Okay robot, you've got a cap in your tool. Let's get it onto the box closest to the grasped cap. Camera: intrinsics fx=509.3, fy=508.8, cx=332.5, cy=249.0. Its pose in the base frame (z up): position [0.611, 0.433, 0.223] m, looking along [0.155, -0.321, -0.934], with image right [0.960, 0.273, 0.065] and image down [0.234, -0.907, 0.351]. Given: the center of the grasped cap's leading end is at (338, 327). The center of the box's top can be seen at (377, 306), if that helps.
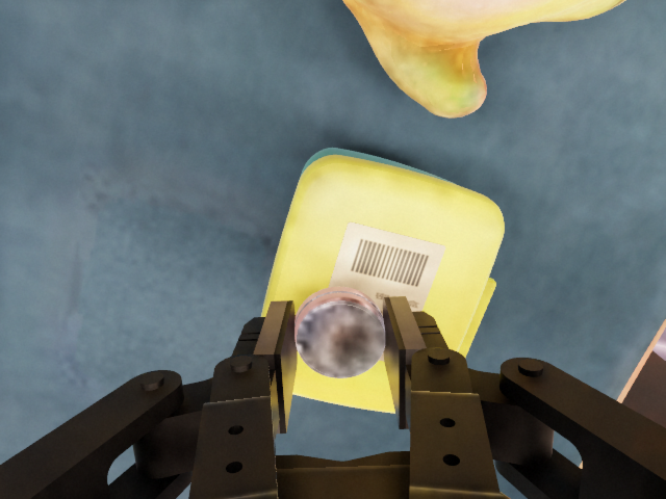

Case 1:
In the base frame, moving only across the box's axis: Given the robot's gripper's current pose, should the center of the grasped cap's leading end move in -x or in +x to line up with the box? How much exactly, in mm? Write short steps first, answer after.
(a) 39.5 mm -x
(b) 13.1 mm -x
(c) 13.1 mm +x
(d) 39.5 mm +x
Move right ≈ 13.6 mm, along [0.88, 0.48, 0.00]
Move away from the camera ≈ 2.4 mm, along [0.48, -0.88, 0.00]
x: 13.6 × 0.88 + 2.4 × 0.48 = 13.1 mm
=> c
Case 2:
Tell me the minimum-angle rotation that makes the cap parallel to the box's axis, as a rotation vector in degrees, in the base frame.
[-1, 4, 0]
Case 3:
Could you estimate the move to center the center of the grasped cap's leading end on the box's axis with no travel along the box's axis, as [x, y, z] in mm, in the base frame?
[13.1, 4.4, 0.0]
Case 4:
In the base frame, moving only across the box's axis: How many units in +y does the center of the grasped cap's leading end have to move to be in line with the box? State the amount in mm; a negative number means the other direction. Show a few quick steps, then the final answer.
Move right ≈ 13.6 mm, along [0.88, 0.48, 0.00]
Move away from the camera ≈ 2.4 mm, along [0.48, -0.88, 0.00]
y: 13.6 × 0.48 + 2.4 × -0.88 = 4.4 mm
=> 4.4
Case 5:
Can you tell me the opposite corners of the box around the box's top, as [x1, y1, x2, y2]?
[266, 182, 497, 409]
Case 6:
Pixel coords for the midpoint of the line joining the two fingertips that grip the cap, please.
(339, 336)
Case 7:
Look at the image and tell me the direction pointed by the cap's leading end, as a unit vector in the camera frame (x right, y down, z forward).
[0.00, -0.34, 0.94]
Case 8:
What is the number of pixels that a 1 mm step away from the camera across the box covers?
2.6
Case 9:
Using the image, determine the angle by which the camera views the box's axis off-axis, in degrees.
28 degrees
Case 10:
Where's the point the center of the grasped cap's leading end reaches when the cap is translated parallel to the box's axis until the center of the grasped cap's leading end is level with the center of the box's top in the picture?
(336, 309)
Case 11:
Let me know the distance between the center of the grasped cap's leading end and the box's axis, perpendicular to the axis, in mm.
13.8 mm
